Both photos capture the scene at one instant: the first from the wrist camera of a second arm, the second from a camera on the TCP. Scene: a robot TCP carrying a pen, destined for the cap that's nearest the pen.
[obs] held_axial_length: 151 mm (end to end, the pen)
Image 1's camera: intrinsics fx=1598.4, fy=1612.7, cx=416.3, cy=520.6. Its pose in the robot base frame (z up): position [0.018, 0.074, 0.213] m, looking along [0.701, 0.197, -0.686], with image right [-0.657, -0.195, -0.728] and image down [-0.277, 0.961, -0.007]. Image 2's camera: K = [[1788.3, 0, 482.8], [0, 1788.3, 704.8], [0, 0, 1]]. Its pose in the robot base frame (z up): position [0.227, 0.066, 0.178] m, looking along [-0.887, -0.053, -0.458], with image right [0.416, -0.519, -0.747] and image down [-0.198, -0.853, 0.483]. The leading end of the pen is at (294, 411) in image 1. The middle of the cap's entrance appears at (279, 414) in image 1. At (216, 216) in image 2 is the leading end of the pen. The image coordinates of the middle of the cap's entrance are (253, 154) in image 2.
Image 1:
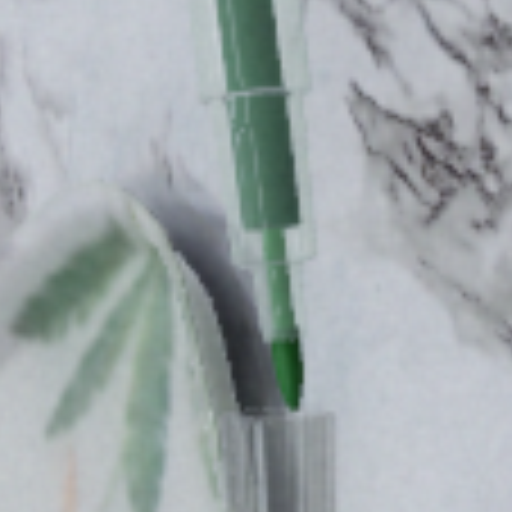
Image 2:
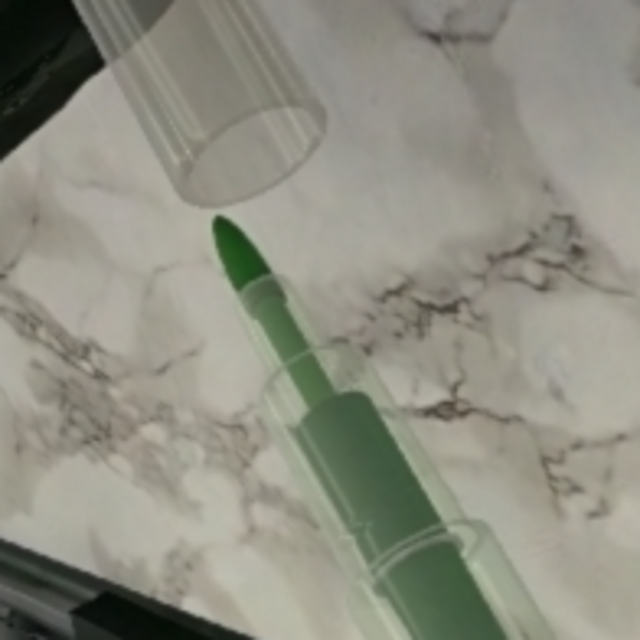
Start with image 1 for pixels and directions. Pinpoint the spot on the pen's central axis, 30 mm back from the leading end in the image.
(252, 61)
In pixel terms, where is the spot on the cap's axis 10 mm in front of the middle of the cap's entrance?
(277, 302)
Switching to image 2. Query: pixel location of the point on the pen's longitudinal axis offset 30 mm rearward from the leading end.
(442, 607)
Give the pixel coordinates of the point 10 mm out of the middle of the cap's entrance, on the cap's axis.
(332, 288)
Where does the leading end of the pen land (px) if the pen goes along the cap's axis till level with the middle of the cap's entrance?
(211, 207)
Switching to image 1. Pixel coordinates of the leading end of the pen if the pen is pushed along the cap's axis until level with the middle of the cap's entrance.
(294, 418)
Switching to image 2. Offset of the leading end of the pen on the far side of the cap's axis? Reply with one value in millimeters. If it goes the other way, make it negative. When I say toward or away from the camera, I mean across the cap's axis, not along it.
3
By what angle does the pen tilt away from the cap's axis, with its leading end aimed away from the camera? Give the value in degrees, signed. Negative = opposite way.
7
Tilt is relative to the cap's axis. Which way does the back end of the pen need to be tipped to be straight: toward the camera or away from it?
The back end needs to be tipped away from the camera.
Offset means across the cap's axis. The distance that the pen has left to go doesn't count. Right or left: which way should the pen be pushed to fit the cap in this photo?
It should be pushed to the right.
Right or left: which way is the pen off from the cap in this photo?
It's off to the left.
